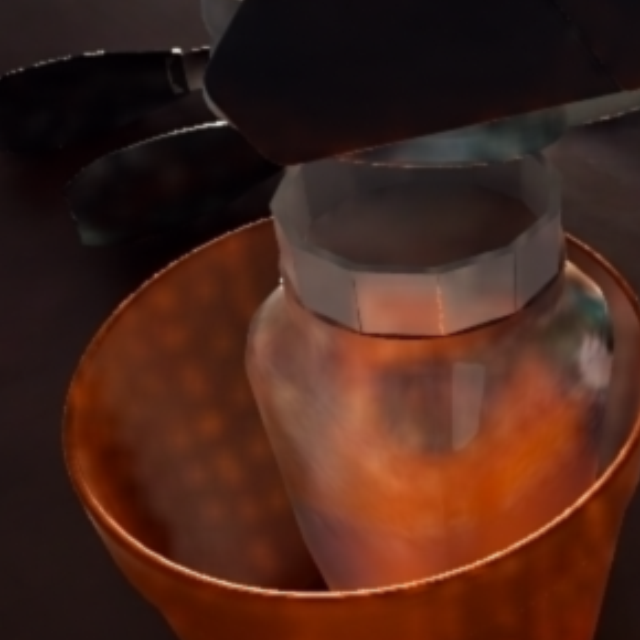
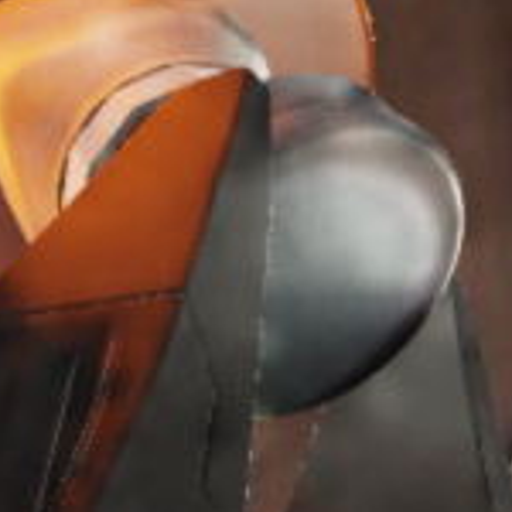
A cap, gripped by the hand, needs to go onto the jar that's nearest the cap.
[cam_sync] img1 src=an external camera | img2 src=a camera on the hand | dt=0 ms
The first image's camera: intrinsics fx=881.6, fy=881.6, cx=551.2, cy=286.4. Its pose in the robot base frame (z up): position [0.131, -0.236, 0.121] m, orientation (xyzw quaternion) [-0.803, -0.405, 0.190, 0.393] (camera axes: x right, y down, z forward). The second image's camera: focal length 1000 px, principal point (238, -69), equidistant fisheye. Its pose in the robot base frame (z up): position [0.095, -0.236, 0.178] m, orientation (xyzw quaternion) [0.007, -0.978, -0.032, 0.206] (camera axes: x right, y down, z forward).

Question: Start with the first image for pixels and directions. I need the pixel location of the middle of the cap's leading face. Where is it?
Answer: (393, 102)
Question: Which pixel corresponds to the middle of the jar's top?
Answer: (420, 188)
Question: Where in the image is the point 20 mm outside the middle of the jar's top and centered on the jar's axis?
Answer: (405, 33)
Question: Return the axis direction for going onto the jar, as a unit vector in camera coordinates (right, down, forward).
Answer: [-0.01, 0.79, 0.62]
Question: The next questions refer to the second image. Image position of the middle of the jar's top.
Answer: (210, 210)
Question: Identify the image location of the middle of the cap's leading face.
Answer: (269, 228)
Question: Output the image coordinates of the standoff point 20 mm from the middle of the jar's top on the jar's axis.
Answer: (276, 264)
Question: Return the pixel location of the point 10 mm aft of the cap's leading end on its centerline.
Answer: (309, 270)
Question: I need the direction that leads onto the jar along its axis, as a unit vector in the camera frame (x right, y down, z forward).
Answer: [-0.40, -0.07, 0.91]
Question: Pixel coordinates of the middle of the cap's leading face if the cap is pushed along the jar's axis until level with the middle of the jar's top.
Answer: (235, 202)
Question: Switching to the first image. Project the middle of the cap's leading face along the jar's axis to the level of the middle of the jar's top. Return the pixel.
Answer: (401, 177)
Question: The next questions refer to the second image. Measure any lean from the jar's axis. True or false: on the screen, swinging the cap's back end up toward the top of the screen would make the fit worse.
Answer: False
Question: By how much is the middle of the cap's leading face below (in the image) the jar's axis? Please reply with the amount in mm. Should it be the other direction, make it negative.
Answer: -1
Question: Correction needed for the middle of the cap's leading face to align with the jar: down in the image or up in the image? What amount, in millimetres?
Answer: Down, 1 mm
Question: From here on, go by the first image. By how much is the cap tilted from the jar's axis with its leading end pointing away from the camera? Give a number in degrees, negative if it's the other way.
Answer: -9
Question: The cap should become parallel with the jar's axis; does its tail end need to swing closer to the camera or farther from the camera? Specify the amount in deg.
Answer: Closer, 9°
